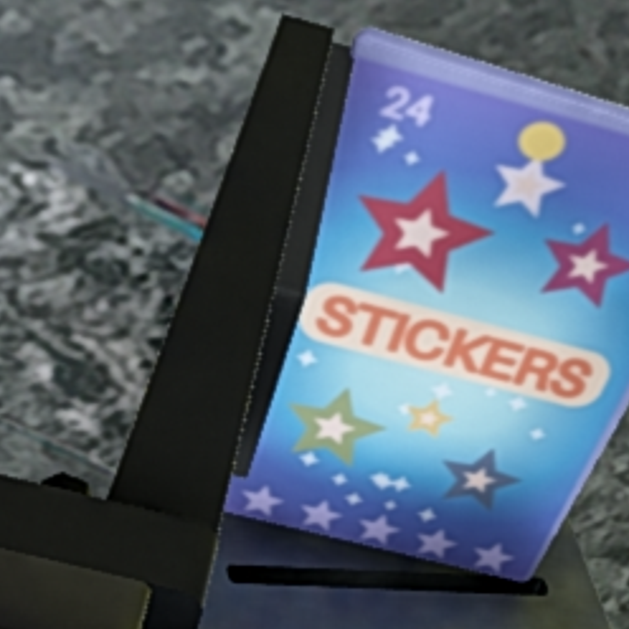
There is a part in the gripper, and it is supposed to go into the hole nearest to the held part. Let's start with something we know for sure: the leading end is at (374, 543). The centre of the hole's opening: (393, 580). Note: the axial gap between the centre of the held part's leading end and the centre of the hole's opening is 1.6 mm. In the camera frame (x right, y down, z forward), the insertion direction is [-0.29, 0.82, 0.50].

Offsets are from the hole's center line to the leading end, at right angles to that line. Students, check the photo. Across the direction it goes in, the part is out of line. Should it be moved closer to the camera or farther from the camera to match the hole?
Closer
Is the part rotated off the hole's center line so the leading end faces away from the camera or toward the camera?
away
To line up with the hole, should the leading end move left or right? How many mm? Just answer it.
4.8 mm right
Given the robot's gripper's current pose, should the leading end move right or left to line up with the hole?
right
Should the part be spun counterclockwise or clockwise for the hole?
Counterclockwise
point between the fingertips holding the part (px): (522, 187)
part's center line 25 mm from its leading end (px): (420, 434)
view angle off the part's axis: 41.2°
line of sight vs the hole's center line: 45.5°
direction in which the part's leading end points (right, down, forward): [-0.28, 0.77, 0.58]
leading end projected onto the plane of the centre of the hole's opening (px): (371, 551)
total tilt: 5.4°
